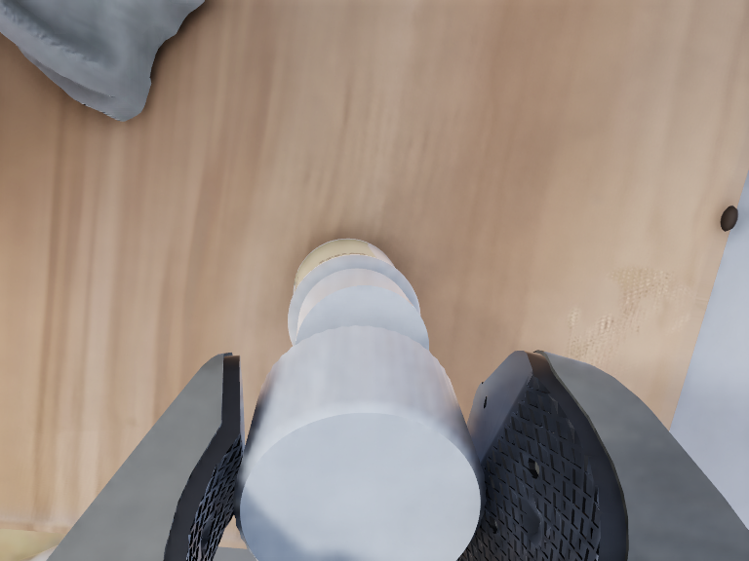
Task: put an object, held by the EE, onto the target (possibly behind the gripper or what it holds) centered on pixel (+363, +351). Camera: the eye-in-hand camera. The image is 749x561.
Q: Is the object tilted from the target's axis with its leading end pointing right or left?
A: right
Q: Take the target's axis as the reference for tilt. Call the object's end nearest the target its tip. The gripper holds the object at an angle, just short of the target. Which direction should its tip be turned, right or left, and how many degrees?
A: Left, 4.5 degrees
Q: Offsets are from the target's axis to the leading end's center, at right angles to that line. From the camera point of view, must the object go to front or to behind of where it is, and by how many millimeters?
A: To front, 1.5 mm
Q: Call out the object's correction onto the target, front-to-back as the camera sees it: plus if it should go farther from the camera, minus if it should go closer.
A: -1.5 mm
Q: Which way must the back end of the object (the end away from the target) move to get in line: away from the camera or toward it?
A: Toward it
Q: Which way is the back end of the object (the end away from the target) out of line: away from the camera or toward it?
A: Away from the camera
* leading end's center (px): (357, 415)
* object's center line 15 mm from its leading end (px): (359, 471)
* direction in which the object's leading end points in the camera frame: [-0.06, -0.35, 0.94]
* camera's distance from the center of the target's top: 12.7 cm
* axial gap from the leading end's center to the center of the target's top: 29.0 mm
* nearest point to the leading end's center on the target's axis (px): (376, 402)
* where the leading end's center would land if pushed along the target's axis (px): (347, 360)
